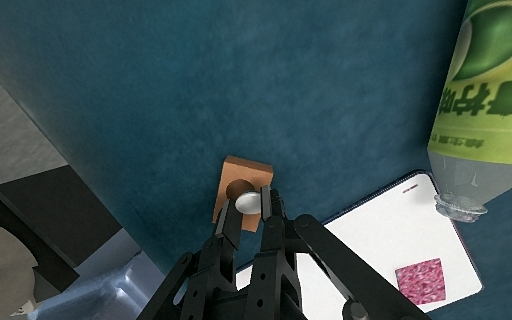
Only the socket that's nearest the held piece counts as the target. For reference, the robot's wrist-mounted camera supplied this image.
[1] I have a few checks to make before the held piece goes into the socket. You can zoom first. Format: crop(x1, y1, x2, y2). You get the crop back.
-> crop(200, 140, 300, 240)
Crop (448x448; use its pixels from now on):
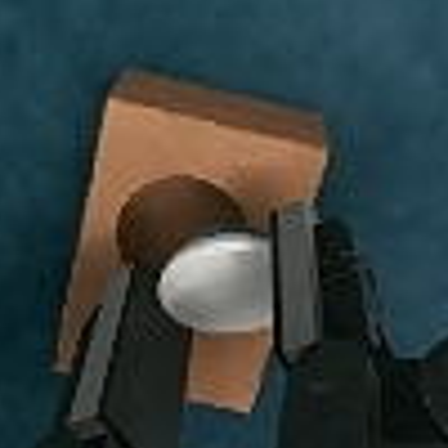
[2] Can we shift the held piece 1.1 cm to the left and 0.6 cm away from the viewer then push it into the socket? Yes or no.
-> No. Tilt the held piece's rear end 9° to the left and 22° toward the viewer, pivoting on its leading end. Then make that move, and guide it straight in.
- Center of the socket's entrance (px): (181, 236)
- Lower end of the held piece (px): (229, 255)
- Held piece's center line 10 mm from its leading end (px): (232, 297)
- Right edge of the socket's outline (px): (247, 246)
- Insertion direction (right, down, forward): [0.02, -0.30, 0.96]
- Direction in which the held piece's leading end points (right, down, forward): [-0.08, -0.64, 0.76]
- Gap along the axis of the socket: 1.5 cm
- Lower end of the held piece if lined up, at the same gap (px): (174, 272)
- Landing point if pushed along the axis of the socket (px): (232, 220)
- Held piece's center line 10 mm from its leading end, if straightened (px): (227, 282)
